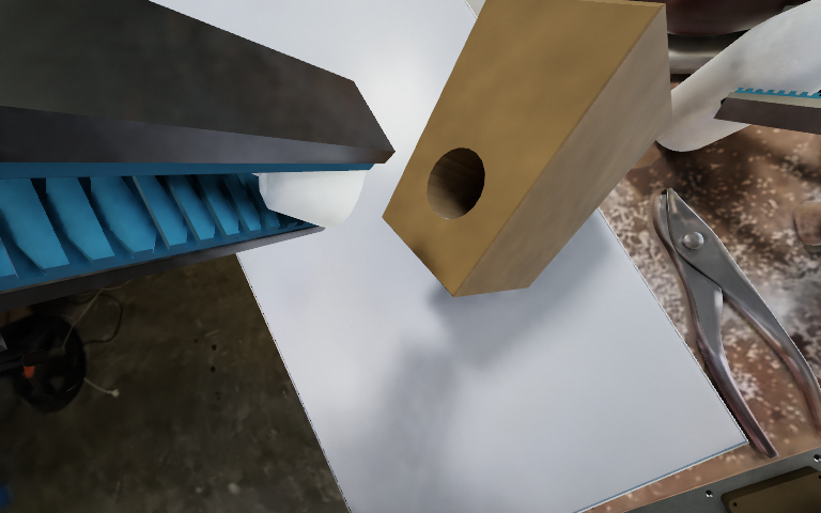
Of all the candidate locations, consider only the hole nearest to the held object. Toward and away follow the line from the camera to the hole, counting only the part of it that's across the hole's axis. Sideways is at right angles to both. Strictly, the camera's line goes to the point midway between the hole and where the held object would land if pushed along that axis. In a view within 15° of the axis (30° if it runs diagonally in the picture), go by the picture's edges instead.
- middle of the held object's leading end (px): (342, 187)
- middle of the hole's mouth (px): (453, 184)
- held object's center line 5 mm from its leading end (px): (321, 178)
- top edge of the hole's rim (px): (464, 147)
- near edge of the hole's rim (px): (482, 191)
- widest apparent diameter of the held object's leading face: 86 px
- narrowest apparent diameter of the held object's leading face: 33 px
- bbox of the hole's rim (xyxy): [426, 147, 484, 219]
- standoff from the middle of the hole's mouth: 33 mm
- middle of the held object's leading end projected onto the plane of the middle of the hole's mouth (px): (436, 209)
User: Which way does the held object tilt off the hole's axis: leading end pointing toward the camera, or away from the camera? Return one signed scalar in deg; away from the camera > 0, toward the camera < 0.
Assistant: -8
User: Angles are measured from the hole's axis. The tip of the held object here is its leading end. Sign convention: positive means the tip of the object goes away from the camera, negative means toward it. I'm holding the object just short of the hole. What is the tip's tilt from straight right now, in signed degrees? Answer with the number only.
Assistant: -8
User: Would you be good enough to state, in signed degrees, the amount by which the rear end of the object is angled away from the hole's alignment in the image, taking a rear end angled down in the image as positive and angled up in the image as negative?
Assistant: -8°
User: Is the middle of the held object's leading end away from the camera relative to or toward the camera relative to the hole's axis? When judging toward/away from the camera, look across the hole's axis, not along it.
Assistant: away
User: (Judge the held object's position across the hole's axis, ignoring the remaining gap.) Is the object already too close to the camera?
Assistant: No
